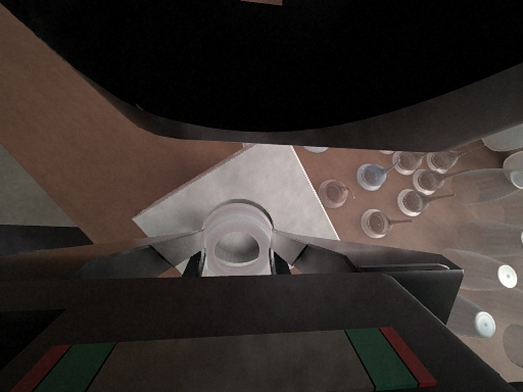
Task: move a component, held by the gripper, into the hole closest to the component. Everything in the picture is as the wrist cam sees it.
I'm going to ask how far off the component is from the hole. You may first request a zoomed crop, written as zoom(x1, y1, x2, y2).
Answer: zoom(180, 160, 330, 310)
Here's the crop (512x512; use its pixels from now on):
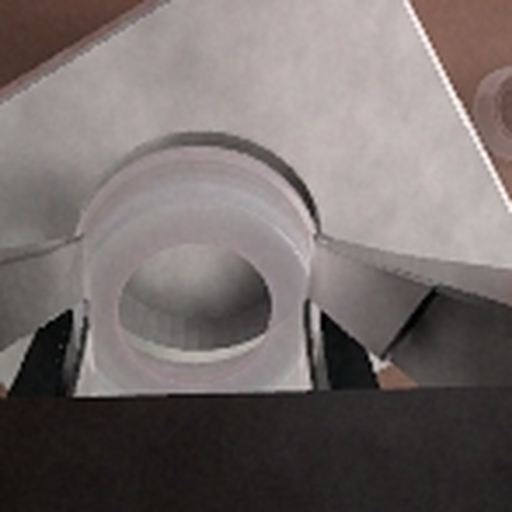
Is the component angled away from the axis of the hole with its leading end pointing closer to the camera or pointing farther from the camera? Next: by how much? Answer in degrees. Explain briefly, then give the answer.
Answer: Leading end at (198, 263)
10 mm back along its center line: (197, 289)
If it were straight, that would be at (196, 293)
The difference has a component of 3.6 px closer to the camera
At about 5.27 px/mm, that's 3.6 / 5.27 = 0.7 mm
Its tail end leans asin(0.7 / 10) = 4° that way, so its leading end points farther from the camera
Final answer: farther, 4°
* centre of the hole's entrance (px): (201, 247)
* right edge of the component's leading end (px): (318, 268)
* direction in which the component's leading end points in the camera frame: [-0.10, -0.23, 0.97]
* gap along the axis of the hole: 6.0 mm
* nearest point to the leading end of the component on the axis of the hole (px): (200, 263)
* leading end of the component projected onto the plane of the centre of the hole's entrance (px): (199, 247)
